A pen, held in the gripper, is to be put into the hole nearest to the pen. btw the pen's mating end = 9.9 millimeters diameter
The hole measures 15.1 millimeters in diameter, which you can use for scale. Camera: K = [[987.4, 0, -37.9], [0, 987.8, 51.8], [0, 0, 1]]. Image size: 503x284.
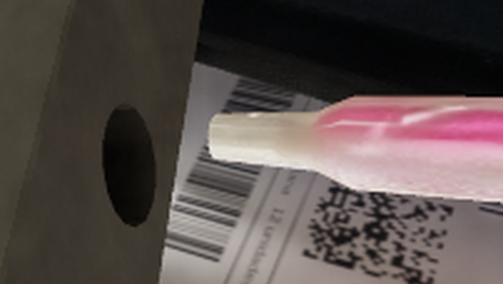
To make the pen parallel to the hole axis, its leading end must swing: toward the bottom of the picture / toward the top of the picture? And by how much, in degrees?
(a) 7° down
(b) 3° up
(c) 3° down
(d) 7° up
a

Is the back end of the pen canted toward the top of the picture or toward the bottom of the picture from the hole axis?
down

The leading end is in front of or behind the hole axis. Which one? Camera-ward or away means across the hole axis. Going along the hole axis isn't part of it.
in front

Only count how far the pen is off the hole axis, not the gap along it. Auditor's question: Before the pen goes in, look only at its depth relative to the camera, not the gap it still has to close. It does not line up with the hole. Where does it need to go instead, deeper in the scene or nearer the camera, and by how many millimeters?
Deeper in the scene, 3 mm
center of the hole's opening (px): (130, 164)
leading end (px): (217, 136)
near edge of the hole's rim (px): (102, 167)
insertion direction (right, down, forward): [-0.82, 0.13, 0.56]
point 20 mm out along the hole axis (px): (291, 153)
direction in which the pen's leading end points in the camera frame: [-0.80, 0.01, 0.60]
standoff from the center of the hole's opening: 13 mm
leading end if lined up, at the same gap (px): (229, 158)
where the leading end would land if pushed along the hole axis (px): (117, 144)
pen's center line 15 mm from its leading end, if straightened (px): (352, 125)
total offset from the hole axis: 4 mm
